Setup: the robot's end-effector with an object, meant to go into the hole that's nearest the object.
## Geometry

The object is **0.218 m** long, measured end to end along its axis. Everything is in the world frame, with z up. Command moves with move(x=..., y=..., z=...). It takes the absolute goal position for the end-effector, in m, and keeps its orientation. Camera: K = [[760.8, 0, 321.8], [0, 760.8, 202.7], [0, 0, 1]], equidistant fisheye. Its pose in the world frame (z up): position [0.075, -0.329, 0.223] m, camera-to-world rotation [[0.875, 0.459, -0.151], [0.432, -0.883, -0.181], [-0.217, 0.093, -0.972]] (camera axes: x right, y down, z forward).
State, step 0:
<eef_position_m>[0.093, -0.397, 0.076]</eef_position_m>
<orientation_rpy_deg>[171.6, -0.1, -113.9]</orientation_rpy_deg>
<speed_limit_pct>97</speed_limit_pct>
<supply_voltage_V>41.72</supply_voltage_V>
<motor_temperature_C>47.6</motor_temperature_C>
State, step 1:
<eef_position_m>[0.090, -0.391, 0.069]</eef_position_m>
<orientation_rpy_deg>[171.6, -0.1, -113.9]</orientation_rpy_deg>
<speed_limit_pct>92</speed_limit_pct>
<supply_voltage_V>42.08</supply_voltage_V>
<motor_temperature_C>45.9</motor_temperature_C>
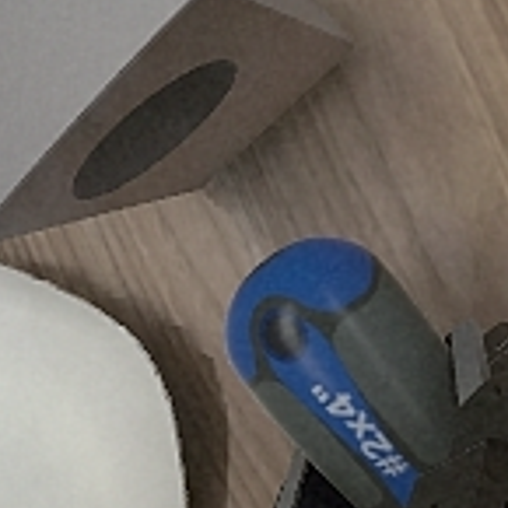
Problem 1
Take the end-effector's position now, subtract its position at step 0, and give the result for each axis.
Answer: [-0.003, 0.006, -0.007]

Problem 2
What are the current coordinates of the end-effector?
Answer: [0.090, -0.391, 0.069]
